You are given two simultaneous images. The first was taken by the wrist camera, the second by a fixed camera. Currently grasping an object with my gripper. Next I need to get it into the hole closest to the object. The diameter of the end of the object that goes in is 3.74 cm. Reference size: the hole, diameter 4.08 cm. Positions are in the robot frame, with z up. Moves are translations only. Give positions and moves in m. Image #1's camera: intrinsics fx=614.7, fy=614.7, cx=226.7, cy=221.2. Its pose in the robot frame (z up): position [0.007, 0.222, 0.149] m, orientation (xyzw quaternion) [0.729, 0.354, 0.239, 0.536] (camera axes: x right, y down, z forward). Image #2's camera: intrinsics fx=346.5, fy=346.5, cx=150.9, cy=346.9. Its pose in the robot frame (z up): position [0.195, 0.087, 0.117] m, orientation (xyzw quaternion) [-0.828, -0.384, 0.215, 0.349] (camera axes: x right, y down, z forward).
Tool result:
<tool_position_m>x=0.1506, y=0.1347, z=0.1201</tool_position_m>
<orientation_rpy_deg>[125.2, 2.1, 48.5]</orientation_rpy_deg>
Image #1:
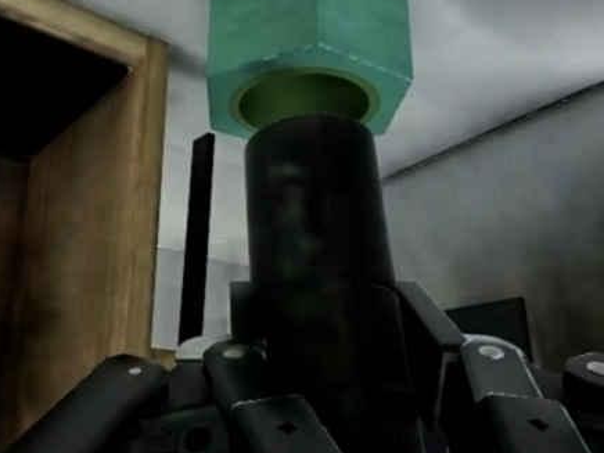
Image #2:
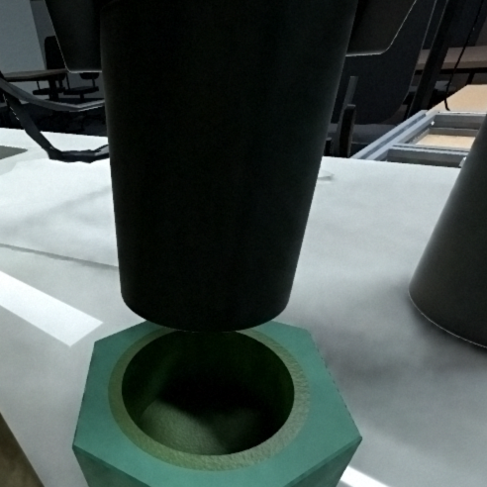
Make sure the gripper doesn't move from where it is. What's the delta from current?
x=0.0000, y=0.0000, z=0.0000
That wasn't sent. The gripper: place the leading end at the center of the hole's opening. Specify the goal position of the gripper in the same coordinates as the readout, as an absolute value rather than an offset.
x=0.1587, y=0.1279, z=0.1010
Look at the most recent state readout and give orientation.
[125.2, 2.1, 48.5]
